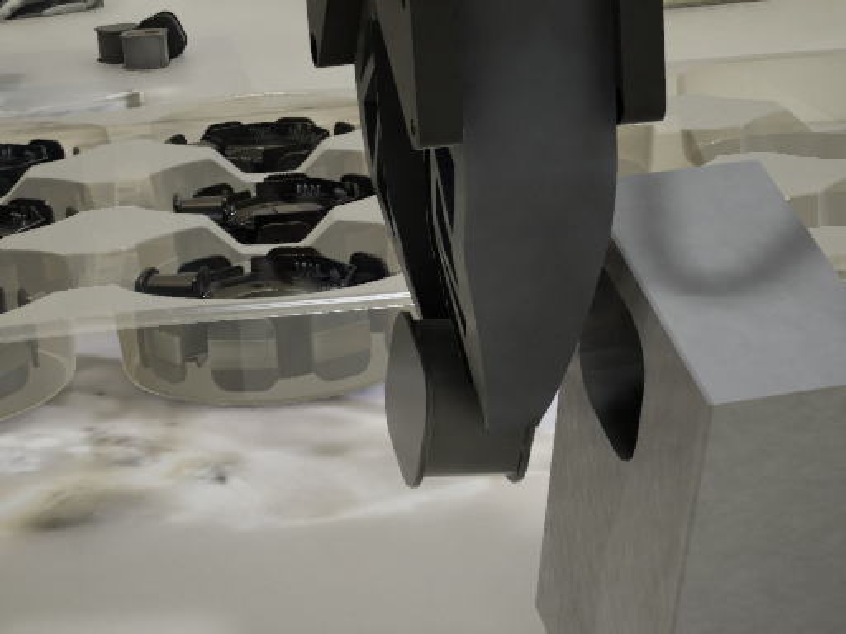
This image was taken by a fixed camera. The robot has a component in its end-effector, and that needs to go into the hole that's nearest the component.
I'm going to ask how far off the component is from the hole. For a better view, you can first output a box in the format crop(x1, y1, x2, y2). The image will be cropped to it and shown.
crop(330, 50, 800, 520)
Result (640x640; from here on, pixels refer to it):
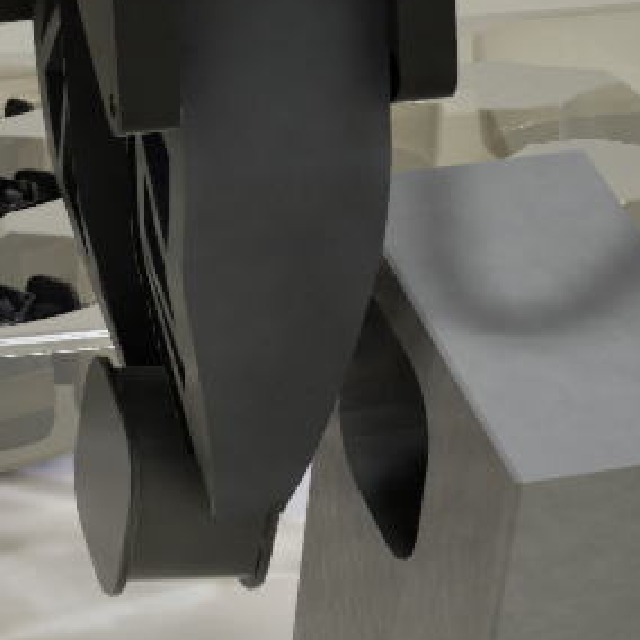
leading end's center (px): (257, 469)
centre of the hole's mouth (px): (381, 425)
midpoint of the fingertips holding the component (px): (173, 493)
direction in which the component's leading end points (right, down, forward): [0.97, -0.04, 0.25]
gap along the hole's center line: 14.2 mm
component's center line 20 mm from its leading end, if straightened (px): (109, 491)
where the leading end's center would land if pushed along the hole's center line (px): (360, 453)

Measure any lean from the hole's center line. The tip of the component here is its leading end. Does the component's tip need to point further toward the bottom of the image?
No

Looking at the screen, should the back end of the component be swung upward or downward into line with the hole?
downward

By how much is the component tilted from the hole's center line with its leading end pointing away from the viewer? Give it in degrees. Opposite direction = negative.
+1

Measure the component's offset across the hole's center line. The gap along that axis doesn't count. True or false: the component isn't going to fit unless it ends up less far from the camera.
True

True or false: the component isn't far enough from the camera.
False
